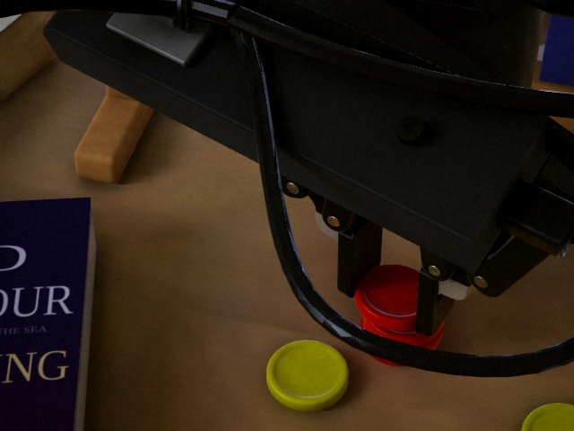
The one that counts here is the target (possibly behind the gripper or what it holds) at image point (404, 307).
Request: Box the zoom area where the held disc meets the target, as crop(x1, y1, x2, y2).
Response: crop(300, 210, 480, 390)
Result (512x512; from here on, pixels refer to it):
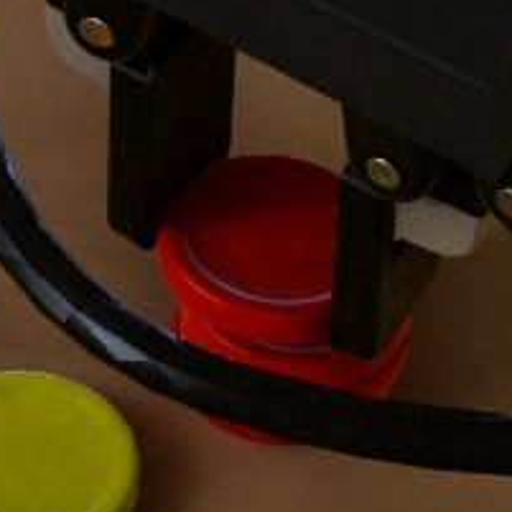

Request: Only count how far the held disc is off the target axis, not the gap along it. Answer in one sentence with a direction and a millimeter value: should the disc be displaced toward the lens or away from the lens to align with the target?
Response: It should be displaced 3.8 mm away from the lens.

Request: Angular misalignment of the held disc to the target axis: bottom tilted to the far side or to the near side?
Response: Near side

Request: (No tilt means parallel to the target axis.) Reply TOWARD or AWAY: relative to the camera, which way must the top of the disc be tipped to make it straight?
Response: TOWARD
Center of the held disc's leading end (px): (271, 262)
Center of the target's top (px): (297, 277)
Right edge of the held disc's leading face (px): (387, 279)
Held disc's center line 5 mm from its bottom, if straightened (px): (274, 237)
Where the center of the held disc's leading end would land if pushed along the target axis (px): (268, 295)
